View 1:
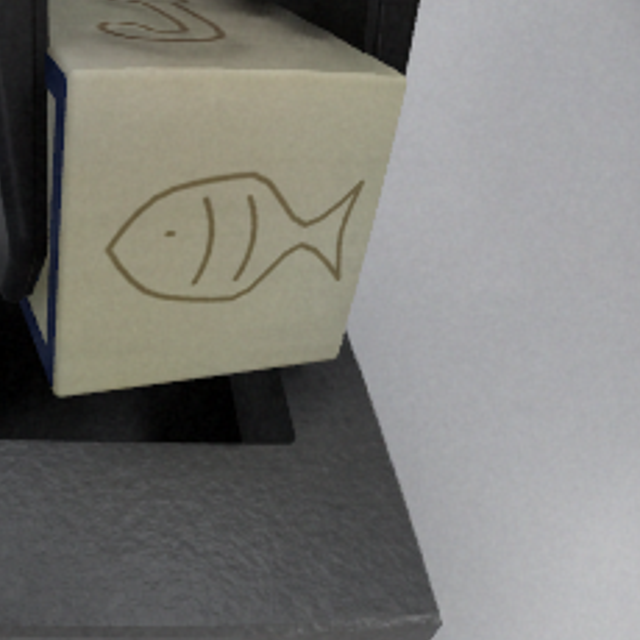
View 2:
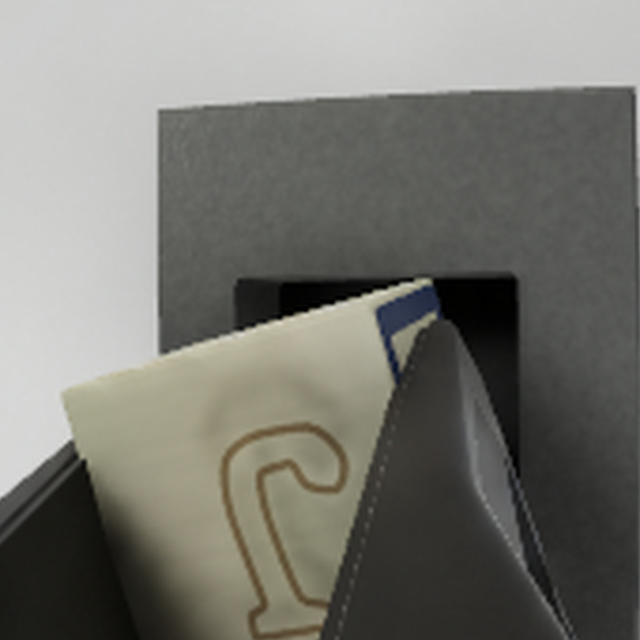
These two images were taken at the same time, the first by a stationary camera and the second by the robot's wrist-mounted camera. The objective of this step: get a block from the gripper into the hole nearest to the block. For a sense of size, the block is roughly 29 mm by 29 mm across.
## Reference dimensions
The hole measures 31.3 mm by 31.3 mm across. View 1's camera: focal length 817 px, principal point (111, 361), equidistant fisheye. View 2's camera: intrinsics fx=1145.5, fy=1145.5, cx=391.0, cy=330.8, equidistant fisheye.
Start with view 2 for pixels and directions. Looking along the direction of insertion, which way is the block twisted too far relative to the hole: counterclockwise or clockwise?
counterclockwise
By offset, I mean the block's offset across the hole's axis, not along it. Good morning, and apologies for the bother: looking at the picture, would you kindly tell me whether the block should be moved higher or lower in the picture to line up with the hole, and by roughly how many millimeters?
Higher, by 2.5 mm
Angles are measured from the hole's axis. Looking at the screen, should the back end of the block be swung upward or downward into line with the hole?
upward
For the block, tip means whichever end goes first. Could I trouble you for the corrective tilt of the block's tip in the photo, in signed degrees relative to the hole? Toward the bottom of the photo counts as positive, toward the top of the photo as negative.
+5°
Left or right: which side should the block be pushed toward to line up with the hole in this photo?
right
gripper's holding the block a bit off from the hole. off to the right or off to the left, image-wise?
to the left
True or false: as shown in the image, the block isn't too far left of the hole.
False
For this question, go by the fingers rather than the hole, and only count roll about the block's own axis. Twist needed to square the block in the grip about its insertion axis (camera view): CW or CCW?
CW
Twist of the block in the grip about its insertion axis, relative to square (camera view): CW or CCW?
CCW
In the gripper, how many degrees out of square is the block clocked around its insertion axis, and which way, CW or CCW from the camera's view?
2° CCW
